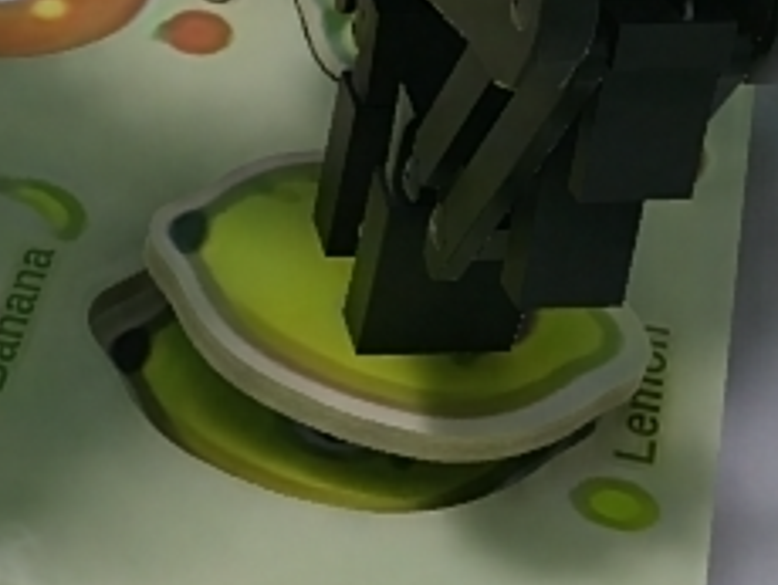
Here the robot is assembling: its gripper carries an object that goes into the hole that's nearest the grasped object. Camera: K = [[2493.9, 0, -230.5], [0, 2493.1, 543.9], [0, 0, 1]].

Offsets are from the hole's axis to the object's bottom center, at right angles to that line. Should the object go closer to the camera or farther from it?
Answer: Closer
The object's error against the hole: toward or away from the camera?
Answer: Away
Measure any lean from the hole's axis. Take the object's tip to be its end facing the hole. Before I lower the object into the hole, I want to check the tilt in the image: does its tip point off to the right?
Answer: No
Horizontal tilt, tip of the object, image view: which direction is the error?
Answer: Left
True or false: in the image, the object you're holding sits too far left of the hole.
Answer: False
